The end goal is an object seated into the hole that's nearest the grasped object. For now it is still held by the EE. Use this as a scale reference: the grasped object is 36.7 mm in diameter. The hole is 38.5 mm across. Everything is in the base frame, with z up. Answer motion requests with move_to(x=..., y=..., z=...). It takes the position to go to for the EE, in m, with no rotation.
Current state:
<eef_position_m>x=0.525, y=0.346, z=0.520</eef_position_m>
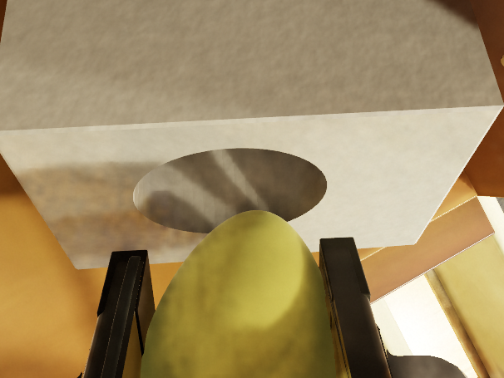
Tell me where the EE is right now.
x=0.525, y=0.346, z=0.520
